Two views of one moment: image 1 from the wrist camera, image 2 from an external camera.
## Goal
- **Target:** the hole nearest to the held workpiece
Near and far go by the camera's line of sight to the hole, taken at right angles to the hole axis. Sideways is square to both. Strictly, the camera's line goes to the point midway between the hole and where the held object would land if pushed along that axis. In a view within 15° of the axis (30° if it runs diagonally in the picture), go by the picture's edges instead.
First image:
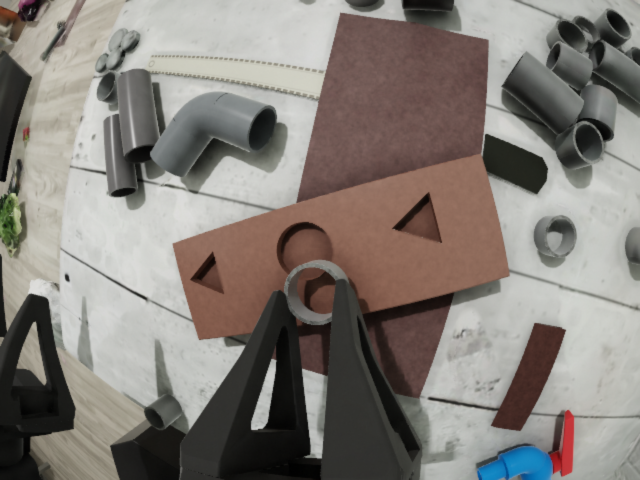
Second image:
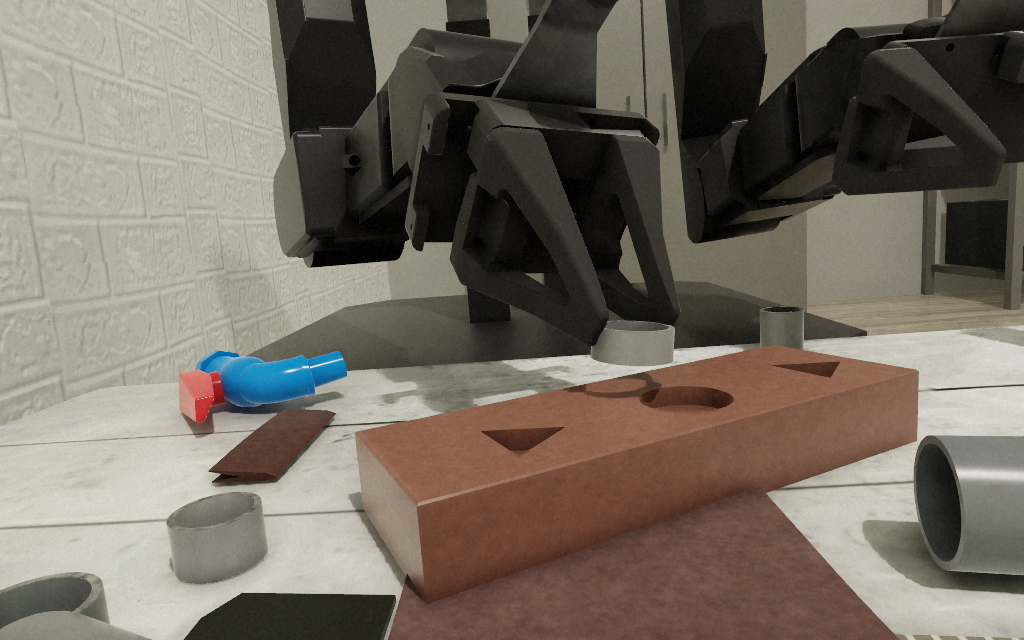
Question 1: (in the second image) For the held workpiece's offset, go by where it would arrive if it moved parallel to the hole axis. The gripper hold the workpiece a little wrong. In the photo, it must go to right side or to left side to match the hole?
Right side
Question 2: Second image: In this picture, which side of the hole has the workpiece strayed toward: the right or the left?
It has strayed toward the left.
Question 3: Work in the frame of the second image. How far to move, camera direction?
10 mm toward the camera.
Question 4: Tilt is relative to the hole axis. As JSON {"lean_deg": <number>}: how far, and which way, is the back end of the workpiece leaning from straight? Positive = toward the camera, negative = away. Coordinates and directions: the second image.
{"lean_deg": -2}
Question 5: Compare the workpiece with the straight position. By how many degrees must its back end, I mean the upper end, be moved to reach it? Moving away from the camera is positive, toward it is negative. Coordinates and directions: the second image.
-2°
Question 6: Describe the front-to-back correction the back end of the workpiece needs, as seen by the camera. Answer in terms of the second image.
Leaning toward the camera
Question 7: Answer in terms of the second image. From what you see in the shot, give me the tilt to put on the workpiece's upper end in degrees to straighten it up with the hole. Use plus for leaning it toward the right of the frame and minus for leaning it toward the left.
-5°
